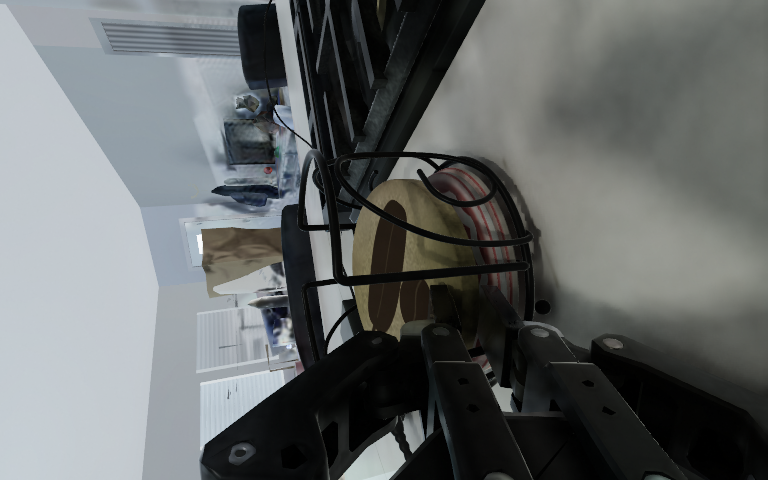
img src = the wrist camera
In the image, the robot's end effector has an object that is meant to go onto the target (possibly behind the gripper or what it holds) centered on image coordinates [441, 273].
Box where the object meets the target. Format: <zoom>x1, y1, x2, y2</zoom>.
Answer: <zoom>210, 30, 660, 480</zoom>
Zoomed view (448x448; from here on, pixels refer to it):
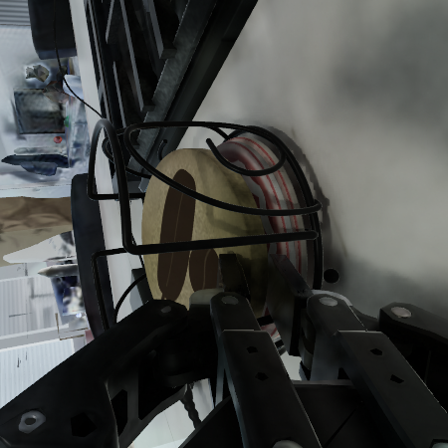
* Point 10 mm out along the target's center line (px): (212, 244)
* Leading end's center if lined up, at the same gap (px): (200, 246)
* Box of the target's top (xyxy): [194, 140, 288, 344]
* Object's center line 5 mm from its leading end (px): (192, 250)
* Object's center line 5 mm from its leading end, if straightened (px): (191, 250)
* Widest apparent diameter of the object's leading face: 205 px
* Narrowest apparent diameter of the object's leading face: 110 px
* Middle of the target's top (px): (230, 242)
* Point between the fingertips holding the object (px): (250, 277)
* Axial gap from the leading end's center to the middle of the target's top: 16.7 mm
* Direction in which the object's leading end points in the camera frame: [0.87, -0.07, 0.48]
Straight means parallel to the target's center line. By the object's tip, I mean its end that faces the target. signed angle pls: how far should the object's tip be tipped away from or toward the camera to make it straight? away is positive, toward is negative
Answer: -11°
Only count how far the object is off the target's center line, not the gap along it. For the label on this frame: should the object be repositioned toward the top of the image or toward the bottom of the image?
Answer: Top
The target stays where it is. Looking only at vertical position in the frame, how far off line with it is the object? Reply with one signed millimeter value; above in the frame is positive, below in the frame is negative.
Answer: -1.4 mm
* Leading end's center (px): (200, 249)
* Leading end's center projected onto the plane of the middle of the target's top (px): (230, 245)
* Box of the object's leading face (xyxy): [155, 148, 269, 351]
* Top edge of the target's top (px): (216, 144)
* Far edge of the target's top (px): (196, 247)
